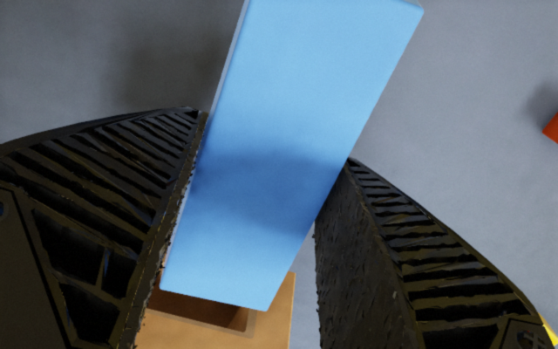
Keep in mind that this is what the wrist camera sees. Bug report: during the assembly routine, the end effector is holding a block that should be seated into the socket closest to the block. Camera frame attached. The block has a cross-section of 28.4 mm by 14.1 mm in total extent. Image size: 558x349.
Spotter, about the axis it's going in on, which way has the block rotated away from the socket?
Counterclockwise

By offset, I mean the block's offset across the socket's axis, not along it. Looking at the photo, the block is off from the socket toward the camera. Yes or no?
Yes

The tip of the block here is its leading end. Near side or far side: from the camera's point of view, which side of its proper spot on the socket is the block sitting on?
Near side

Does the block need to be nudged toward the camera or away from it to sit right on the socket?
Away from it

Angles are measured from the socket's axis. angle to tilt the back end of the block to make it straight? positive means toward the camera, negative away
+12°
